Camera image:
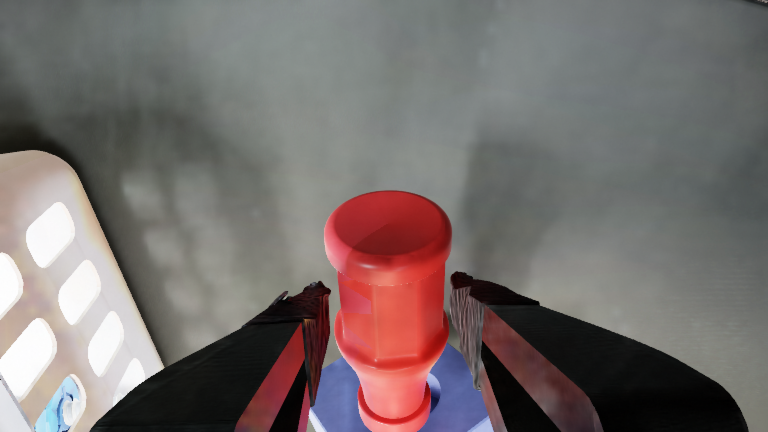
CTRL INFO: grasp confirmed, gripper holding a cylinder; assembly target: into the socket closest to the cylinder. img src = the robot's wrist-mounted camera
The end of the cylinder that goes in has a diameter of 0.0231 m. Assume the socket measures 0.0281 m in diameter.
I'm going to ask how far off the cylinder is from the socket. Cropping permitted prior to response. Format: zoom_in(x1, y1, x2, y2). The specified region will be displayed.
zoom_in(220, 152, 500, 432)
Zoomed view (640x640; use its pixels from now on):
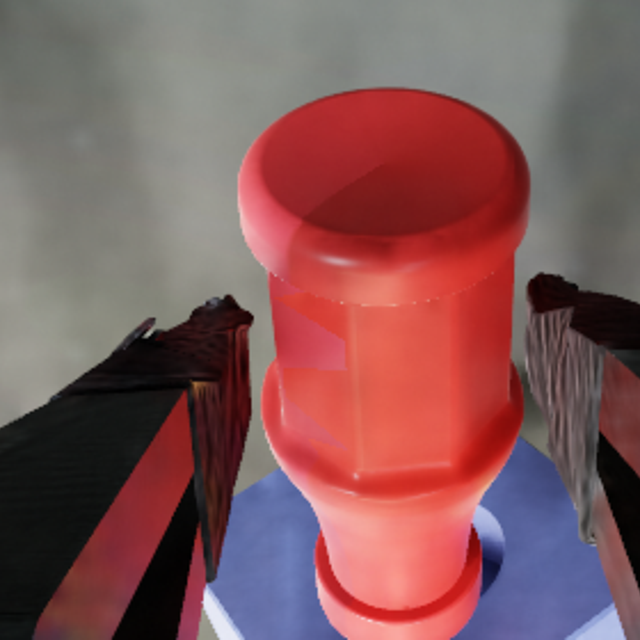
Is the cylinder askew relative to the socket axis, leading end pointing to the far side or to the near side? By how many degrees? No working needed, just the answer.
13° to the far side
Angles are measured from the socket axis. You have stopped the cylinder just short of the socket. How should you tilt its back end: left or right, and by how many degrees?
Left, 12°
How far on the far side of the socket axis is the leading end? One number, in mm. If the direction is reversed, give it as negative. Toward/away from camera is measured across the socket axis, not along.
-18.3
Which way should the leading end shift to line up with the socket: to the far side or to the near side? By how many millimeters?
18.3 mm to the far side
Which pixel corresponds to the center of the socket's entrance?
[419, 560]
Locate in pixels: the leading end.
[399, 585]
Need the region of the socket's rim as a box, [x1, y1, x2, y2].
[335, 496, 504, 631]
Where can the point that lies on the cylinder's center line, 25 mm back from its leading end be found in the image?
[395, 468]
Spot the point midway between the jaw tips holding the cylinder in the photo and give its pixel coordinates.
[388, 314]
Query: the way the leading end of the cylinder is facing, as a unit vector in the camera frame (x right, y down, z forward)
[0.03, 0.81, 0.59]
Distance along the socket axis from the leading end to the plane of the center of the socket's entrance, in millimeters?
14.1 mm
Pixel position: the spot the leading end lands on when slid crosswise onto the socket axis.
[394, 494]
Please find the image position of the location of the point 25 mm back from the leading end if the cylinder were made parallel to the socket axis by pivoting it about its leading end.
[346, 451]
